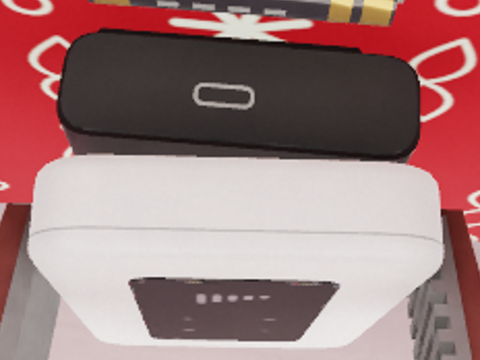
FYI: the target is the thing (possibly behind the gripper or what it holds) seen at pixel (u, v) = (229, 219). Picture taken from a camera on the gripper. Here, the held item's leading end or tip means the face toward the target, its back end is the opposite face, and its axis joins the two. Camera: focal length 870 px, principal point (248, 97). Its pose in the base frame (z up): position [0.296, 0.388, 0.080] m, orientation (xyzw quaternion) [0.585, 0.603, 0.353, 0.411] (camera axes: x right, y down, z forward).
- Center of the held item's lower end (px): (230, 238)
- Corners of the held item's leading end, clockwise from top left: (26, 148), (451, 158), (346, 289), (102, 284)
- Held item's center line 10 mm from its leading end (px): (229, 292)
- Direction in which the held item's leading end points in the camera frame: [0.01, -0.92, 0.39]
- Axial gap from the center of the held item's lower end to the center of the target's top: 4.6 mm
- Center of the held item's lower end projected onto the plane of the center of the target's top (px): (232, 214)
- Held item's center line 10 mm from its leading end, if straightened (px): (225, 292)
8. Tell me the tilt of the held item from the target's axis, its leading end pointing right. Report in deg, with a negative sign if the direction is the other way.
-4
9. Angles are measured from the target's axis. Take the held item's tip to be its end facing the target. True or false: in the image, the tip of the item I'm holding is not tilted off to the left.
False
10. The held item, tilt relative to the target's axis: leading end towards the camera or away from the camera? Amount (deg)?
Towards, 1°
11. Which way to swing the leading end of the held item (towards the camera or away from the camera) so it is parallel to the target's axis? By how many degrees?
Away, 1°
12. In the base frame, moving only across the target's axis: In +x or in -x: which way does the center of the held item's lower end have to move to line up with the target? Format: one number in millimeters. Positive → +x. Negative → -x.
3.4
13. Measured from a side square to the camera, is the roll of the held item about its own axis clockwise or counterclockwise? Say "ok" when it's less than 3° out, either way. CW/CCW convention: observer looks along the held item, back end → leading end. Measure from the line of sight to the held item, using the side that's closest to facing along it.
ok
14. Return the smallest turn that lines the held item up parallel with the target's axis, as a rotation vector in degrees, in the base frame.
[4, -2, 0]
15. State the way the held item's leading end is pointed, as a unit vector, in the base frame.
[-0.03, -0.07, -1.00]
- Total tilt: 4°
